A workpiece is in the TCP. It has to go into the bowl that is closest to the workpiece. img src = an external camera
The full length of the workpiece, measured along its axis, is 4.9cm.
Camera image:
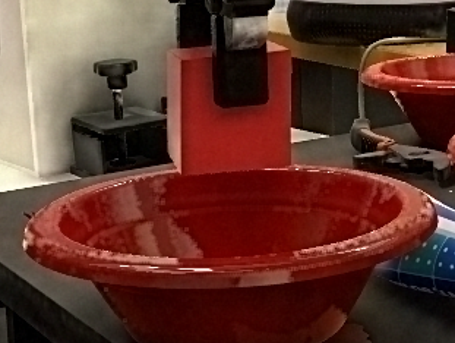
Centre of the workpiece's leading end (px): (227, 159)
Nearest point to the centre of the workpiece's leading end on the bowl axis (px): (229, 159)
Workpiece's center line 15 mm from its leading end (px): (225, 125)
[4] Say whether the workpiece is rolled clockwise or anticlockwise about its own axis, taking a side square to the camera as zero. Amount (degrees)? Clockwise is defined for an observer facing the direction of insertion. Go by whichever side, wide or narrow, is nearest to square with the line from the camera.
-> 9° anticlockwise
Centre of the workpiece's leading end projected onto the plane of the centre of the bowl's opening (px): (229, 206)
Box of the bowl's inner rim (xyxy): [58, 167, 402, 257]
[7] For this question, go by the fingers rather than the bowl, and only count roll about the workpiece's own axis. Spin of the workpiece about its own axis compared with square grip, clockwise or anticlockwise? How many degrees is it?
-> 8° clockwise
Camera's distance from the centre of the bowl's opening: 52.0 cm
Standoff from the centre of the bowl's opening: 20.5 mm
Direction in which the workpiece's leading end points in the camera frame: [0.04, 0.99, 0.11]
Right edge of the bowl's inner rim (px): (403, 197)
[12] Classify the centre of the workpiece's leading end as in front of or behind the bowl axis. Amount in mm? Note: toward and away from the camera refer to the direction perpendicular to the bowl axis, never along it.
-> Hard to tell from this view: probably between 2.0 mm in front and 9.0 mm behind. I'd look again from closer, or from another side.
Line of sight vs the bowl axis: 76°
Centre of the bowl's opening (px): (232, 206)
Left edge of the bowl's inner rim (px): (58, 216)
